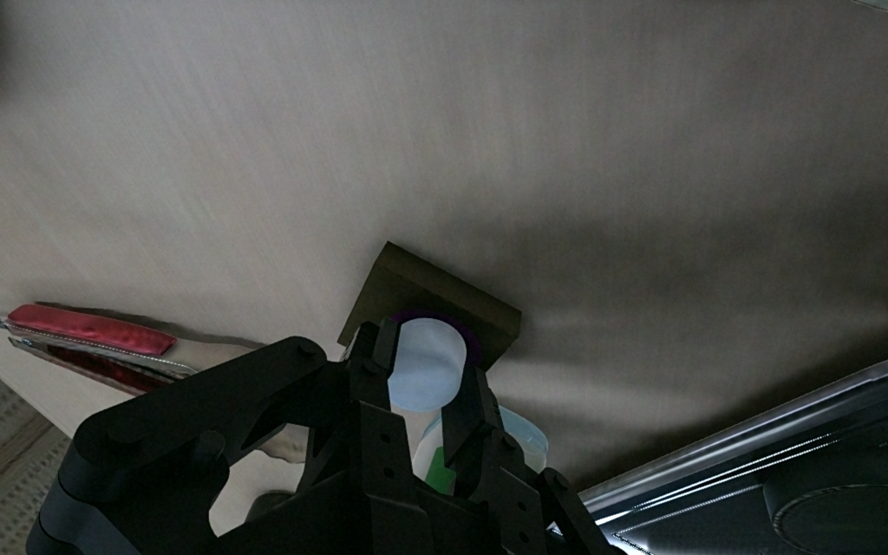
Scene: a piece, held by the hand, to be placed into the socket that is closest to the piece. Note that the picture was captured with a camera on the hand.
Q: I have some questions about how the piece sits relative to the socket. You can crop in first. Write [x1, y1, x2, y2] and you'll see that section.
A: [370, 270, 520, 420]
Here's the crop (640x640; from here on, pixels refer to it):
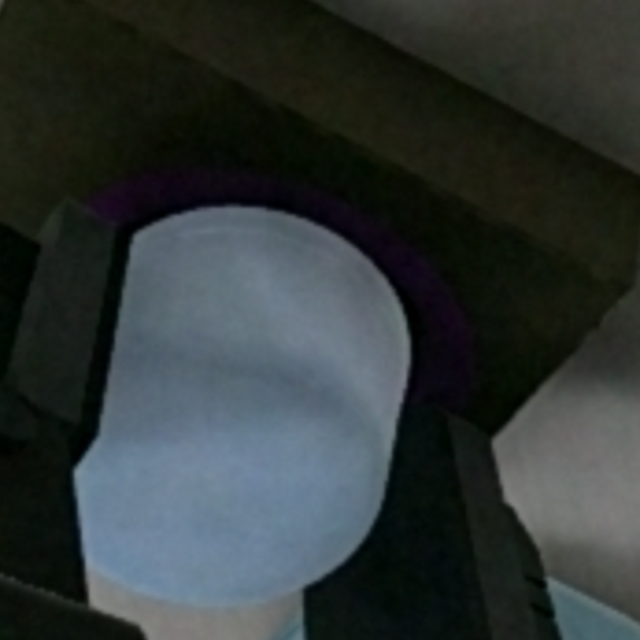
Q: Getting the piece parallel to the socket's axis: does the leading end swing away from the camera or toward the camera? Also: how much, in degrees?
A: Toward, 12 degrees
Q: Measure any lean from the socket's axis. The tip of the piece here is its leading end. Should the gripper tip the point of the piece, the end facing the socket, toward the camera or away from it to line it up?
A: Toward the camera
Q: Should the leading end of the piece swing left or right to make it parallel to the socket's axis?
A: Right
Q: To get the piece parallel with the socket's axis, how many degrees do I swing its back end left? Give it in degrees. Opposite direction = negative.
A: 6
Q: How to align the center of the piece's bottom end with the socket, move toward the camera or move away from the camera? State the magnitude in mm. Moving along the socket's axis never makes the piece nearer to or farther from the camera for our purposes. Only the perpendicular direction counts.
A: Away, 4 mm
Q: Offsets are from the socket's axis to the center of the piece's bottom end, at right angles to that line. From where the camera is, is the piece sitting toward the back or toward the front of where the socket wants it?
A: front
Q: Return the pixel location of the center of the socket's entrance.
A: (255, 335)
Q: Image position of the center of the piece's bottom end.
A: (242, 345)
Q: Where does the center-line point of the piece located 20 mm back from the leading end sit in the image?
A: (220, 486)
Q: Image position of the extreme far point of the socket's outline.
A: (218, 442)
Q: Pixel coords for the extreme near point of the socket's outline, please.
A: (296, 214)
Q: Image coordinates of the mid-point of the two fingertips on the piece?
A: (220, 427)
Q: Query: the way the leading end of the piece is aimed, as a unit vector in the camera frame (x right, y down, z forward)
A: [0.06, -0.46, 0.89]
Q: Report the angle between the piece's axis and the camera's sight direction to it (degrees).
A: 37 degrees
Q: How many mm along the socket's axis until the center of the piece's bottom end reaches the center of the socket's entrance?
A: 5 mm
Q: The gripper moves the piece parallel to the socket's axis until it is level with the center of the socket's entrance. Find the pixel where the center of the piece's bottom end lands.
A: (255, 306)
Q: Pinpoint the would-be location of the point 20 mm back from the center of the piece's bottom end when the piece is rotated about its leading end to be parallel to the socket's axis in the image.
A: (186, 510)
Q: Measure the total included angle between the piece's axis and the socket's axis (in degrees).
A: 13 degrees
